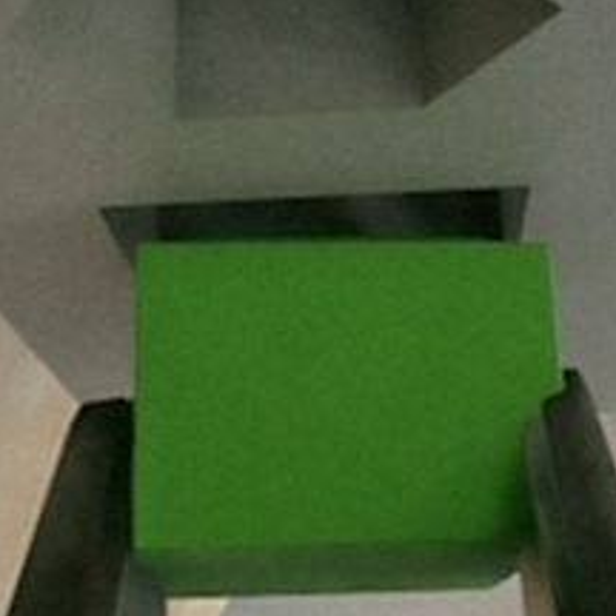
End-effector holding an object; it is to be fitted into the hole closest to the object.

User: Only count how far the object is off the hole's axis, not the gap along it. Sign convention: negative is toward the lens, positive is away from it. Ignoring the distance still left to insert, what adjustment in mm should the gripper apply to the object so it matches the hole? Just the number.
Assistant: 1.6

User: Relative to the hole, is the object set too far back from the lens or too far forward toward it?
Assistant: Too far forward toward the lens, 1.6 mm.

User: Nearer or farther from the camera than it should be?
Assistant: nearer
